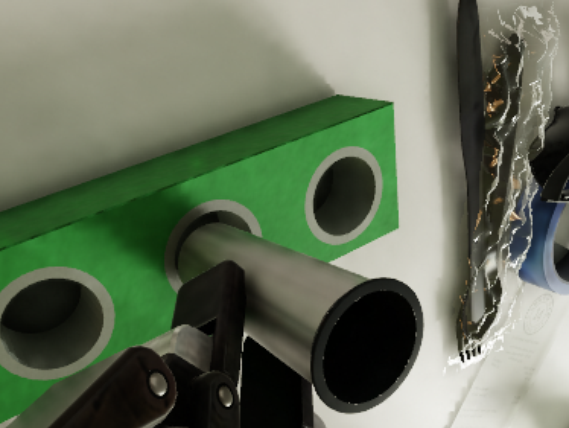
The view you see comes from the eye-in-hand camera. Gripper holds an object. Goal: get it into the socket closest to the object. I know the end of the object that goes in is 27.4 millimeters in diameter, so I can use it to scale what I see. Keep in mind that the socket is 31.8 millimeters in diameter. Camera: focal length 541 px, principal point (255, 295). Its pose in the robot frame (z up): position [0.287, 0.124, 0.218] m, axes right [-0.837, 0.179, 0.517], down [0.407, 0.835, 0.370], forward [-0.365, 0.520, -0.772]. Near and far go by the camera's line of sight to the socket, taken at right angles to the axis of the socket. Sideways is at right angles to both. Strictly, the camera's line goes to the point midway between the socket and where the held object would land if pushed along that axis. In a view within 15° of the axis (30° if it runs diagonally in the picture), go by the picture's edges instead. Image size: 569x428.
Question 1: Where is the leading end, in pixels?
(212, 260)

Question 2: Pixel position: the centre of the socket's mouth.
(215, 253)

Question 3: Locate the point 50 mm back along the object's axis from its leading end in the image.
(293, 304)

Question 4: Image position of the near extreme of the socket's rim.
(183, 231)

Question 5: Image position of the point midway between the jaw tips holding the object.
(247, 304)

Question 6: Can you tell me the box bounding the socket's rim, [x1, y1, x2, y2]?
[174, 210, 254, 295]

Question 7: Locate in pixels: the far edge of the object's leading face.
(239, 278)

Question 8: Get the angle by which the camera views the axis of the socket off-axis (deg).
34 deg

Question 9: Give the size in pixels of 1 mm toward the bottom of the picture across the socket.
2.8

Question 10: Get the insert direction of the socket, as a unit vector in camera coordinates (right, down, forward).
[-0.52, -0.37, 0.77]

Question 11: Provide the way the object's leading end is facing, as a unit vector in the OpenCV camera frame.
[-0.50, -0.30, 0.81]

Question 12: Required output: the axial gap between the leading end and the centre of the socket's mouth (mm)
4.2 mm

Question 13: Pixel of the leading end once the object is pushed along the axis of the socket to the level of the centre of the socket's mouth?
(207, 256)

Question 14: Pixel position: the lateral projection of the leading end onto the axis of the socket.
(221, 257)

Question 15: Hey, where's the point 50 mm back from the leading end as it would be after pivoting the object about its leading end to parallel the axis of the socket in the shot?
(295, 318)

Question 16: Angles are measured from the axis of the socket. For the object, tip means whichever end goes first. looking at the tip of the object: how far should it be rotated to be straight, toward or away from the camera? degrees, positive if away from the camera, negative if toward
-4°

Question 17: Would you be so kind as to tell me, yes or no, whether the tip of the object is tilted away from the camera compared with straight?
Yes

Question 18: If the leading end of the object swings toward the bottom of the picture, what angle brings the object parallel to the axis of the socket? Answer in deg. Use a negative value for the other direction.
-3

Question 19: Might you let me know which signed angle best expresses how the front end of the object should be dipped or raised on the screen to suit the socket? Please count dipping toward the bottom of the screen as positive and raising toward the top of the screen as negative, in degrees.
-3°

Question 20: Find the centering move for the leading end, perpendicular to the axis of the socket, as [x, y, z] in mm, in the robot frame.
[-3.4, 0.4, 0.0]

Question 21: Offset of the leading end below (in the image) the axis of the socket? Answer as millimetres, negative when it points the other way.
2.5

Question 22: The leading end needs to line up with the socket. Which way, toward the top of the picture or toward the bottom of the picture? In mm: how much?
Up, 2.5 mm

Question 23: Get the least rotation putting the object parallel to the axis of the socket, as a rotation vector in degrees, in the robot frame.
[-5, 0, 0]

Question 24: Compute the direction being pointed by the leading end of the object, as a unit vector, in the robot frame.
[0.00, 0.09, -1.00]

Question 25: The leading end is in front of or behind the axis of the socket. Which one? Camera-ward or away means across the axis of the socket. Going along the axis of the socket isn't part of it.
In front

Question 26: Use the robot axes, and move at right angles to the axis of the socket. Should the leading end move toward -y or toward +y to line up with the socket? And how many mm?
+y, 0.4 mm
